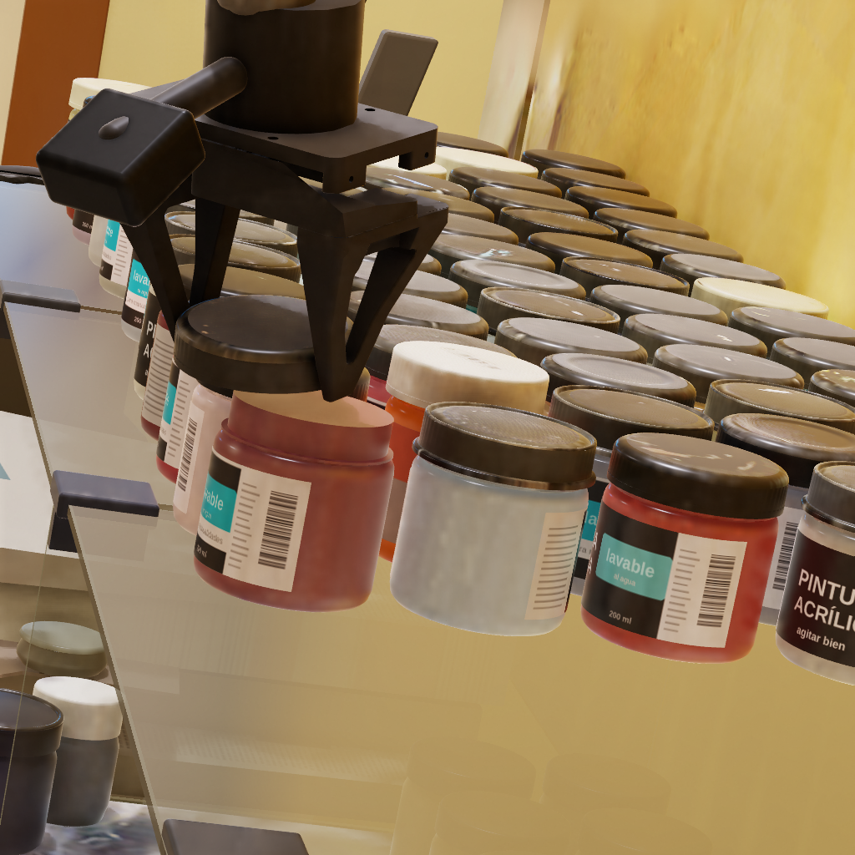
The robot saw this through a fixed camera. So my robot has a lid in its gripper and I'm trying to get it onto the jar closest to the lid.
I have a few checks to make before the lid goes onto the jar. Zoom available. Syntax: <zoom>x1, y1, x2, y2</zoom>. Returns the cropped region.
<zoom>0, 50, 530, 580</zoom>
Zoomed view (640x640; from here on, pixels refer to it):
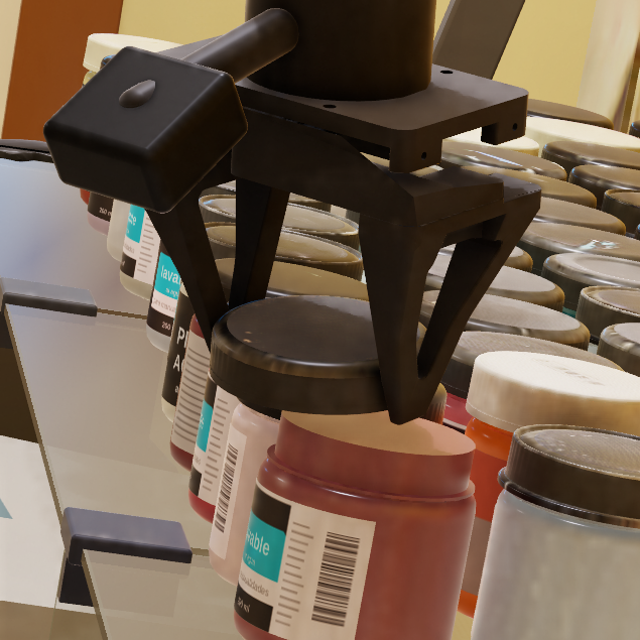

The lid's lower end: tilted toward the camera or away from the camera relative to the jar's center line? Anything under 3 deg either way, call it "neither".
Away

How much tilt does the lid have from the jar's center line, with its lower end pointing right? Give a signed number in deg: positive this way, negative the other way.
+6

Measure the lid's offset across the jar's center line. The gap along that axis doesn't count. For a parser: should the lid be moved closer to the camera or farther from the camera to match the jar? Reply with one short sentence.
It should be moved closer to the camera.

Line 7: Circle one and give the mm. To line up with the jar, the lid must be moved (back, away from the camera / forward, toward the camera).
Forward, toward the camera, 4 mm
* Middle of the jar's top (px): (378, 428)
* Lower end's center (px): (320, 374)
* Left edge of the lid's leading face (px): (209, 366)
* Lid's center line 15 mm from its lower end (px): (323, 329)
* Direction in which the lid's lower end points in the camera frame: [-0.07, 0.93, 0.36]
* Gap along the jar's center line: 13 mm
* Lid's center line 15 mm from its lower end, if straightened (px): (329, 327)
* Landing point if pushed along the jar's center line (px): (313, 413)
